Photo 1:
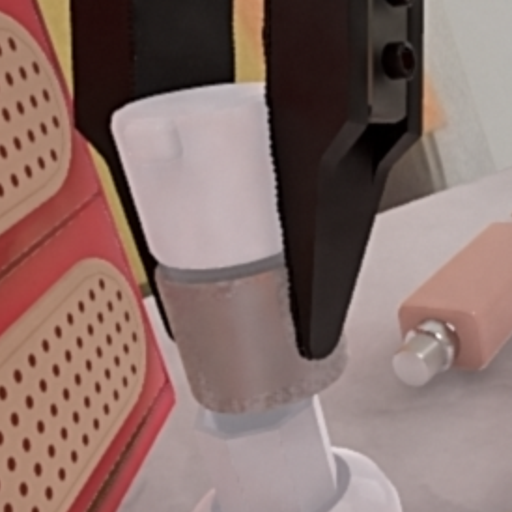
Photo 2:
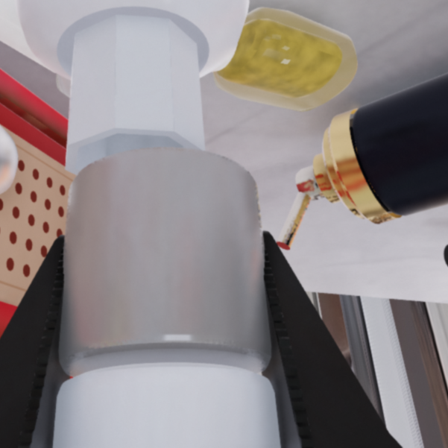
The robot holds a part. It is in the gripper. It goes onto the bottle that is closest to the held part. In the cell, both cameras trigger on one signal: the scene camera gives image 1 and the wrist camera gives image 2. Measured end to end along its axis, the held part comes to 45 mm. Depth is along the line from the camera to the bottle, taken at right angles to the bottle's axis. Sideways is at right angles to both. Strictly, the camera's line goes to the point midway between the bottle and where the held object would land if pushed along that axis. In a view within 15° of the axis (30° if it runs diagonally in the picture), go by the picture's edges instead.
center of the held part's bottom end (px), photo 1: [274, 375]
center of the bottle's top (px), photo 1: [255, 403]
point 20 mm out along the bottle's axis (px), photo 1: [223, 295]
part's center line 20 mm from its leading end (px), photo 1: [243, 261]
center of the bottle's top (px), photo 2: [133, 161]
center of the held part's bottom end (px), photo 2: [163, 188]
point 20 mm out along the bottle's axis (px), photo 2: [134, 311]
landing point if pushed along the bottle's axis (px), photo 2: [162, 155]
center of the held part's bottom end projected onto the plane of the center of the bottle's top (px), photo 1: [281, 400]
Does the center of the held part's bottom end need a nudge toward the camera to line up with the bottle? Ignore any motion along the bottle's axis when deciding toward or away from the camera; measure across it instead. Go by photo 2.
no
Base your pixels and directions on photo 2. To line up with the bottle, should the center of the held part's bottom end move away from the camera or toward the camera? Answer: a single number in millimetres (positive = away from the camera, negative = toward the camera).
2
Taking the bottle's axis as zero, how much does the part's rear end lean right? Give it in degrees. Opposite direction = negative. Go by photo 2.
-1
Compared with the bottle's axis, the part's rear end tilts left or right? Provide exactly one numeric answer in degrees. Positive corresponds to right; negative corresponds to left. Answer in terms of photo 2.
-1
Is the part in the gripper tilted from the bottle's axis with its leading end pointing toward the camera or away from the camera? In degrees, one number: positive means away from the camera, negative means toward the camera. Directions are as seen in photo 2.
2
